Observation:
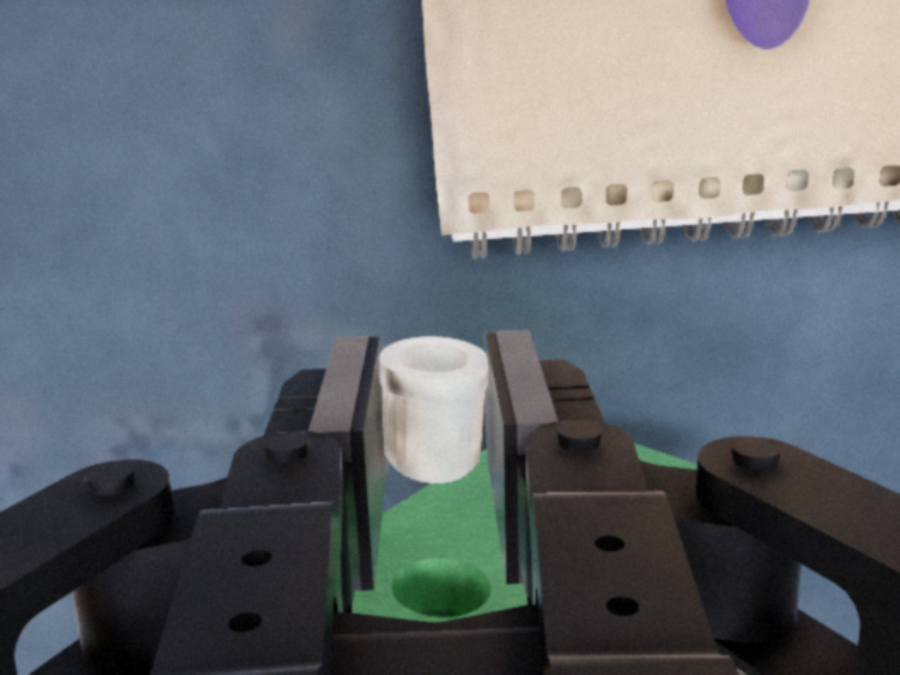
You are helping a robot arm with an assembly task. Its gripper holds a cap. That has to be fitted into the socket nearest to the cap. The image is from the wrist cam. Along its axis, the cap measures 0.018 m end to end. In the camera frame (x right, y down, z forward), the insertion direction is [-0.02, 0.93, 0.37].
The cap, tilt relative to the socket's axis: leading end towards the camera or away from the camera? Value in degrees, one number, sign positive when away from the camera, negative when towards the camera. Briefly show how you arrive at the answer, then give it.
Leading end at [432, 464]
10 mm back along its center line: [434, 405]
If it were straight, that would be at [433, 405]
The difference has a component of 0.1 px towards the camera
At about 2.93 px/mm, that's 0.1 / 2.93 = 0.0 mm
Its back end leans asin(0.0 / 10) = 0° that way
So: 0

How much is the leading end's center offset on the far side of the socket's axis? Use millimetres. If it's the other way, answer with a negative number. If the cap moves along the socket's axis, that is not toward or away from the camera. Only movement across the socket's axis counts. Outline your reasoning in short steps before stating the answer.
Leading end at [432, 464], socket at [441, 586]
Gap along the axis ≈ 23.8 mm
Pushed straight in, it lands at [430, 595]
Its miss has a component of 9.1 px towards the camera
Scale that way ≈ 3.71 px/mm
Offset = 9.1 / 3.71 = 2.5 mm
So: -2.5

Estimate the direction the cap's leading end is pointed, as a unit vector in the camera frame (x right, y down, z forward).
[-0.03, 0.93, 0.38]
